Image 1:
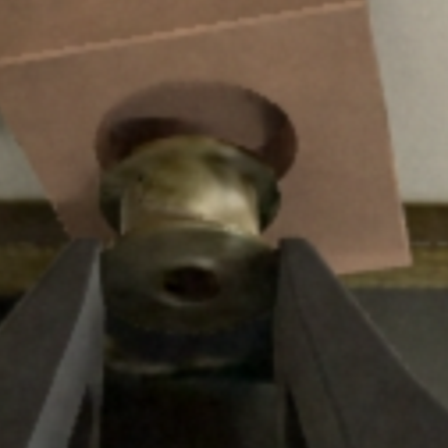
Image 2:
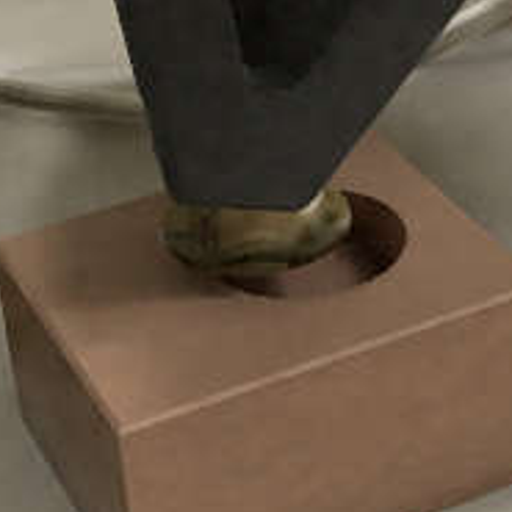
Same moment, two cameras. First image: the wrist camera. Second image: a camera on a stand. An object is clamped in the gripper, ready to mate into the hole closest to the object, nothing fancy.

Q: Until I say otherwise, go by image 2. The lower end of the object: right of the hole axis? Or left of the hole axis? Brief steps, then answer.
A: Leading end at x=256, y=224, hole at x=304, y=241
Gap along the axis ≈ 2.7 mm
Pushed straight in, it lands at x=258, y=246
Its miss has a component of 46.1 px left
Scale that way ≈ 9.21 px/mm
Offset = 46.1 / 9.21 = 5.0 mm
Answer: Left
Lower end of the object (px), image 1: x=189, y=195
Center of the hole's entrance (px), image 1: x=195, y=148
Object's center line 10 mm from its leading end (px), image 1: x=189, y=271
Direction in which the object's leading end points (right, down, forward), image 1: [-0.01, -0.69, 0.72]
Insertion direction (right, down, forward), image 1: [0.00, -0.71, 0.71]
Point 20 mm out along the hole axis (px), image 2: x=288, y=77
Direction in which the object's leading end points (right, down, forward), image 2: [0.04, 0.90, 0.44]
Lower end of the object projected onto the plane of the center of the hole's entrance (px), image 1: x=190, y=175
